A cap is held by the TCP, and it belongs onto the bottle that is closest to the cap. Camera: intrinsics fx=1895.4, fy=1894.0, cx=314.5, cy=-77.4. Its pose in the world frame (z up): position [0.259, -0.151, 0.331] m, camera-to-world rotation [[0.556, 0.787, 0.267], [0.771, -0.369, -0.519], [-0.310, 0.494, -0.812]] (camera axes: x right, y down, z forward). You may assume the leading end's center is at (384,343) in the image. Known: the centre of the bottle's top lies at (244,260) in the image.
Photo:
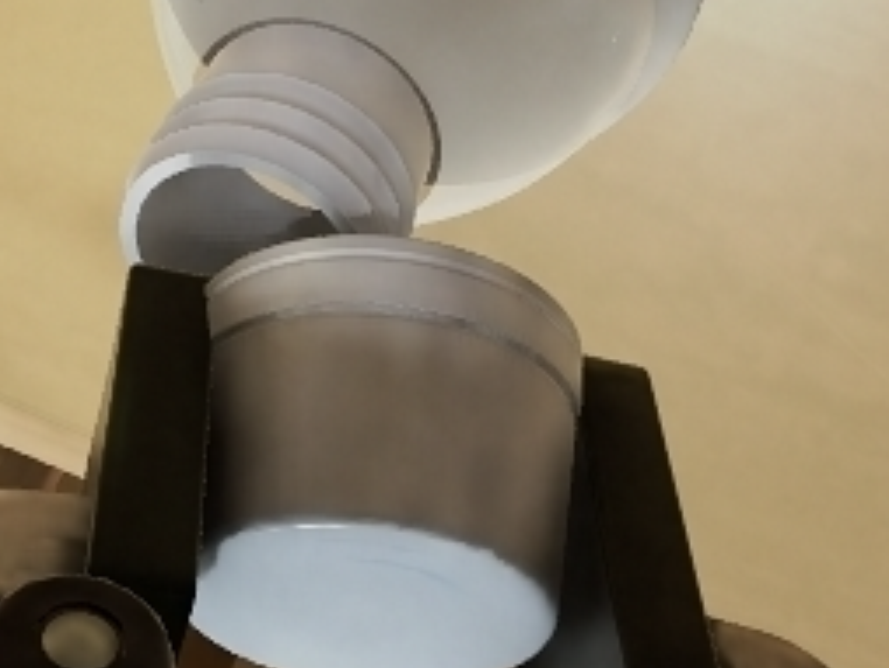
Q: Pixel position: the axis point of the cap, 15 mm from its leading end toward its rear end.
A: (370,511)
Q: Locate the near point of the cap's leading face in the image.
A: (452,242)
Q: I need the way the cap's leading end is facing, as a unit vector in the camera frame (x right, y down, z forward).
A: [0.10, -0.72, 0.68]
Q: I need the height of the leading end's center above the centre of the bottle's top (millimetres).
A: 13
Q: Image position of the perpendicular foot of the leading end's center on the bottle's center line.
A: (194,353)
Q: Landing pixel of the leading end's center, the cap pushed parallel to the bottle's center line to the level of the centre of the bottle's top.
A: (424,246)
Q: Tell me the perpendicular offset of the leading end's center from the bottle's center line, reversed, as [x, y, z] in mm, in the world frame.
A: [-5.0, -17.6, 0.0]
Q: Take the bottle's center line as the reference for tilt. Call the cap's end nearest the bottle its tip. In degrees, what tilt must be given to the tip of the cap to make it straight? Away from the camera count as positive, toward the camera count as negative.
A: +11°
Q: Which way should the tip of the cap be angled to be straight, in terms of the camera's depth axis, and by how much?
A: Away from the camera, 11°
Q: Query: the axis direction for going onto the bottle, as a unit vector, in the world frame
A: [0.00, 0.00, -1.00]
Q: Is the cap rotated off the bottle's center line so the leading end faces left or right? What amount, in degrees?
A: 16 degrees left
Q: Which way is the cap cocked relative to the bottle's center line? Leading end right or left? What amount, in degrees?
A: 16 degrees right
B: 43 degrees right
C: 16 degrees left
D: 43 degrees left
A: C
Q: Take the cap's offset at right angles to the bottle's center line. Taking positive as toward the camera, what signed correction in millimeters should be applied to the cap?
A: -11 mm
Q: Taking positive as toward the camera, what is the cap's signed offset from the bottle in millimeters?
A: +11 mm
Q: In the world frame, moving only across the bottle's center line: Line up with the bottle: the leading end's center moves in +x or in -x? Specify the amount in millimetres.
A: 5 mm -x
